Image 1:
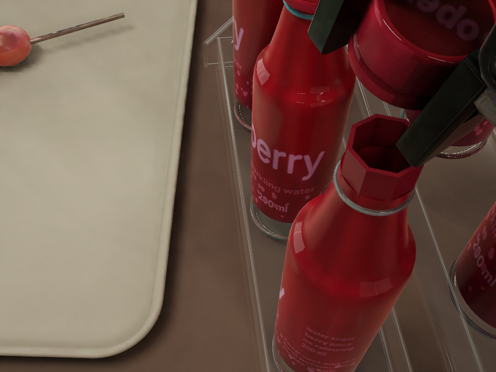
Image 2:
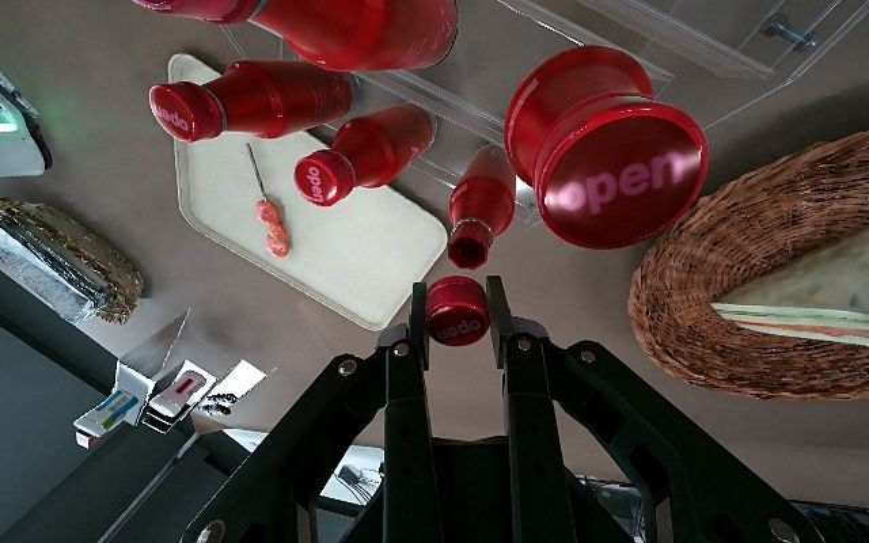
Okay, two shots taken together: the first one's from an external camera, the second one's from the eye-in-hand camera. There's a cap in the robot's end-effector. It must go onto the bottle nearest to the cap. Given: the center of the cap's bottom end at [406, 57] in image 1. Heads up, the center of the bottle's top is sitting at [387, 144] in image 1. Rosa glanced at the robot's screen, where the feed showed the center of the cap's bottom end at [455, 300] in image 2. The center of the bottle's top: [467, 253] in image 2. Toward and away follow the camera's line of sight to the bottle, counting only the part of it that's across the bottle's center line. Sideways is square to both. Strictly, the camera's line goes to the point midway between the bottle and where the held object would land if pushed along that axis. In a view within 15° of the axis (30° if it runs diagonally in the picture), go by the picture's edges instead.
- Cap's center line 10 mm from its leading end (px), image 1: [424, 30]
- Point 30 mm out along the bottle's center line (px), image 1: [412, 69]
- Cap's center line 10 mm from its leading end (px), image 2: [456, 315]
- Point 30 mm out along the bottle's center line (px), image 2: [457, 285]
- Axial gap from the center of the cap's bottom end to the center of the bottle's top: 36 mm
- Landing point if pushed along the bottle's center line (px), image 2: [467, 259]
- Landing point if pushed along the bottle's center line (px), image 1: [376, 150]

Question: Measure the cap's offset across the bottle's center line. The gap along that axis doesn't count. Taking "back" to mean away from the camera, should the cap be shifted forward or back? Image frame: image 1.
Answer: back

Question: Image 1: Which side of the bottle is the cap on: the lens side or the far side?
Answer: the lens side

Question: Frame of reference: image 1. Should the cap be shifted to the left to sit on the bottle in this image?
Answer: No

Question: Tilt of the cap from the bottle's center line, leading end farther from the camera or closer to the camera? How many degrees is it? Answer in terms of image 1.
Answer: 8° farther

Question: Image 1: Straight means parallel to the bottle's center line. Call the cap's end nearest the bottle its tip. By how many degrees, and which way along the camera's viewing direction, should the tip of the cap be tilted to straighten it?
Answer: 8° toward the camera

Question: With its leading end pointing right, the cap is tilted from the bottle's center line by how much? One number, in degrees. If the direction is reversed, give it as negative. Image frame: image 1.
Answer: -11

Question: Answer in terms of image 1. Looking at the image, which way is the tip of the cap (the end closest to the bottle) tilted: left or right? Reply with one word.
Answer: left

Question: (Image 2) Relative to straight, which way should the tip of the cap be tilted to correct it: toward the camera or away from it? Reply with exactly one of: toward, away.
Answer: toward

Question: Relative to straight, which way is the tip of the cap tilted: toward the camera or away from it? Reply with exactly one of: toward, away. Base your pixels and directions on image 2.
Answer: away
